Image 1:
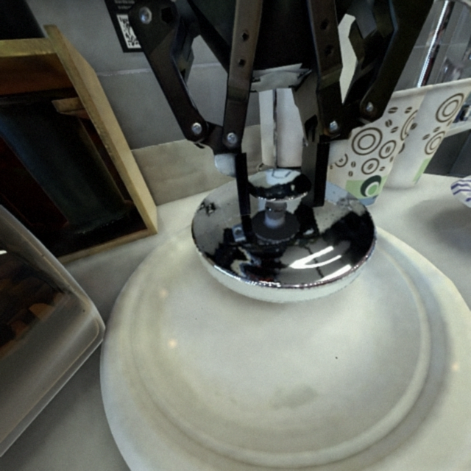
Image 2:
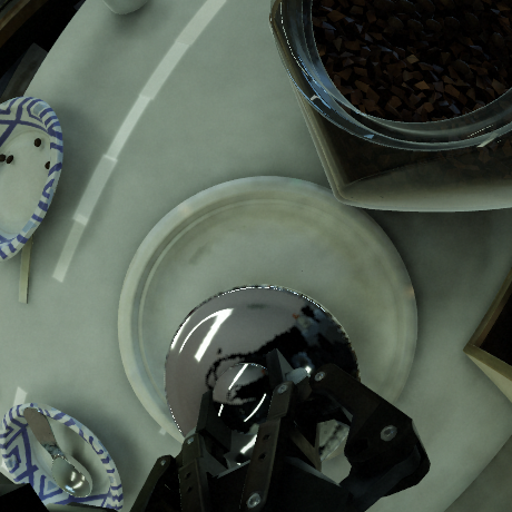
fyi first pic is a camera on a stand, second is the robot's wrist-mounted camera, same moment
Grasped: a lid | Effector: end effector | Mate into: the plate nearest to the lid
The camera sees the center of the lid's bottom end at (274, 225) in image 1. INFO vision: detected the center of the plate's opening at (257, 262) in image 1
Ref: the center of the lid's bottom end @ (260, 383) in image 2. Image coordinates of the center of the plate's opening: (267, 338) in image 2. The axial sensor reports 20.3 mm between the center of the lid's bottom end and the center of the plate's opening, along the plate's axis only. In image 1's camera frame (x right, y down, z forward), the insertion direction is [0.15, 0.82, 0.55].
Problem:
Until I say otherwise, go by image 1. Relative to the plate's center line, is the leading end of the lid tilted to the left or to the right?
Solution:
left
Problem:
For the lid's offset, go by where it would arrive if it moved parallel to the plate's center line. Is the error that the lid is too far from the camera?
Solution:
Yes
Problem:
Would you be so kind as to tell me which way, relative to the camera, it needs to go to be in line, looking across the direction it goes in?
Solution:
Toward the camera
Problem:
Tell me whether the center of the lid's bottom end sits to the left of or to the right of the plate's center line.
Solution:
right
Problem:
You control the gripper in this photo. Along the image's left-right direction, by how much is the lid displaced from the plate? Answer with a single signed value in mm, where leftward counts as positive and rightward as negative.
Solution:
-15.4 mm
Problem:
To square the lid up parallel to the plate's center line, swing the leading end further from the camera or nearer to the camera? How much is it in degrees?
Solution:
nearer, 10°
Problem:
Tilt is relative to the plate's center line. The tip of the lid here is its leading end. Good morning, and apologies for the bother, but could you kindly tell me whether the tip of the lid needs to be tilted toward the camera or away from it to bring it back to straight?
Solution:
Toward
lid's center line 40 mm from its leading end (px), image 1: (278, 179)
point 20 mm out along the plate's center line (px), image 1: (255, 242)
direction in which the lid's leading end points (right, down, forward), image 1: [0.09, 0.71, 0.70]
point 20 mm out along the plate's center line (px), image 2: (267, 346)
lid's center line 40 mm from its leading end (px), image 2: (247, 401)
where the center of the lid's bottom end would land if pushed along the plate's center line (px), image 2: (261, 372)
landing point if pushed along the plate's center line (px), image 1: (274, 245)
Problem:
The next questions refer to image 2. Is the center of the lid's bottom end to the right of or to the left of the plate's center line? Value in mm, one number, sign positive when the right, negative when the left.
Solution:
-2.7
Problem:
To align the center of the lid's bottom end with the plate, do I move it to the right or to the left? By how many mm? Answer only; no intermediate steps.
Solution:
right, 2.7 mm
